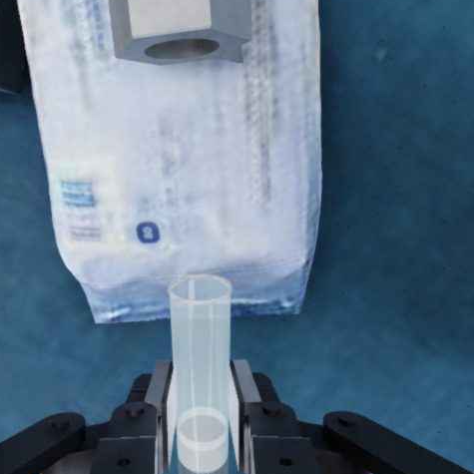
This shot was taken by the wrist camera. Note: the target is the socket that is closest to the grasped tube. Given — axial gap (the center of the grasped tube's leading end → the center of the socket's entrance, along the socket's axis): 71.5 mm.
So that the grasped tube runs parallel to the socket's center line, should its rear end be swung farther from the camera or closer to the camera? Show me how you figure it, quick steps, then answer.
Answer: Leading end at (199, 286)
50 mm back along its center line: (202, 407)
If it were straight, that would be at (210, 419)
The difference has a component of 11.3 px farther from the camera
At about 1.64 px/mm, that's 11.3 / 1.64 = 6.9 mm
Its rear end leans asin(6.9 / 50) = 8° that way, so its leading end points closer to the camera
So: closer

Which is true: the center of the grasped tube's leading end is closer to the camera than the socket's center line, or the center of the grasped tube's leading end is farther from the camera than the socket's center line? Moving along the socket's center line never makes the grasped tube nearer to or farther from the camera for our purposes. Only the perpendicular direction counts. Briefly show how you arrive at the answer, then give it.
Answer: Leading end at (199, 286), socket at (181, 49)
Gap along the axis ≈ 71.5 mm
Pushed straight in, it lands at (180, 41)
Its miss has a component of 8.3 px closer to the camera
Scale that way ≈ 0.91 px/mm
Offset = 8.3 / 0.91 = 9.1 mm
So: closer

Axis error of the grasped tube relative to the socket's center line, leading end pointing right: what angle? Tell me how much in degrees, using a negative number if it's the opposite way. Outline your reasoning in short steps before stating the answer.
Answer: Leading end at (199, 286)
50 mm back along its center line: (202, 407)
If it were straight, that would be at (210, 419)
The difference has a component of 7.9 px left
At about 2.74 px/mm, that's 7.9 / 2.74 = 2.9 mm
Its rear end leans asin(2.9 / 50) = 3° that way, so its leading end points right
So: 3

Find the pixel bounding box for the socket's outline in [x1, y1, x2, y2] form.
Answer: [144, 38, 220, 59]

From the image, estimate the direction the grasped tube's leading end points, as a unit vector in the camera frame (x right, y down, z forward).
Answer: [-0.03, -0.92, -0.40]

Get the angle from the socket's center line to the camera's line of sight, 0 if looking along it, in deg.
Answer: 77°

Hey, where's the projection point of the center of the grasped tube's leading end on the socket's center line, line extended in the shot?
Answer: (200, 278)
